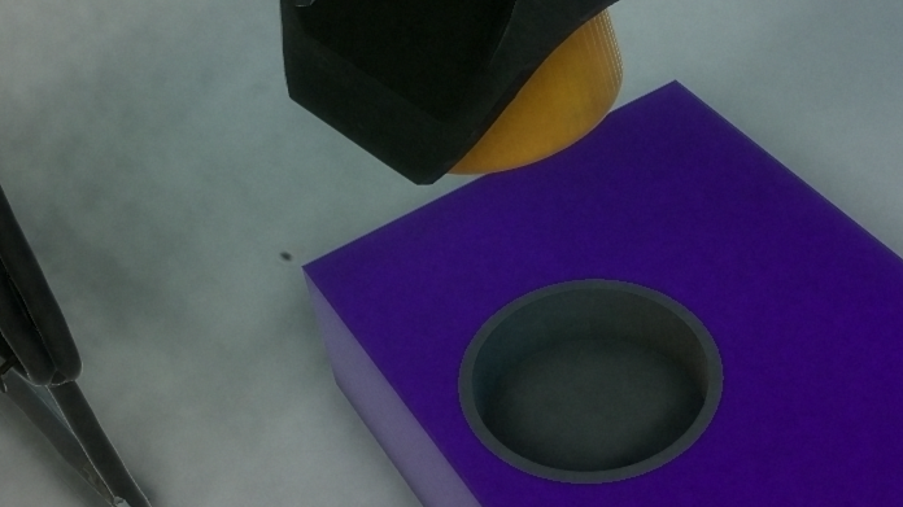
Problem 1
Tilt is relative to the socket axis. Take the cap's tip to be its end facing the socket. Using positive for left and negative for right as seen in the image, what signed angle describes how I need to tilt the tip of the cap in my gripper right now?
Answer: 7°
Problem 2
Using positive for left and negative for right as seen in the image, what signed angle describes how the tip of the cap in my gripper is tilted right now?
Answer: -7°
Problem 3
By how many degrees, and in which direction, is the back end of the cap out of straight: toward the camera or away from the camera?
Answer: 5°, away from the camera
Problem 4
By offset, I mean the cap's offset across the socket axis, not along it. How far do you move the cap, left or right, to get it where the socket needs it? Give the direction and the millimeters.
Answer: 6.8 mm right
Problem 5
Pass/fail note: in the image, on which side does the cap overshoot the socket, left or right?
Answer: Left
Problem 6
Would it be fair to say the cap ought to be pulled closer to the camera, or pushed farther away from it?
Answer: pulled
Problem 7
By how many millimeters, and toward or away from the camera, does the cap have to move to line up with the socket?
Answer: 15.4 mm toward the camera.
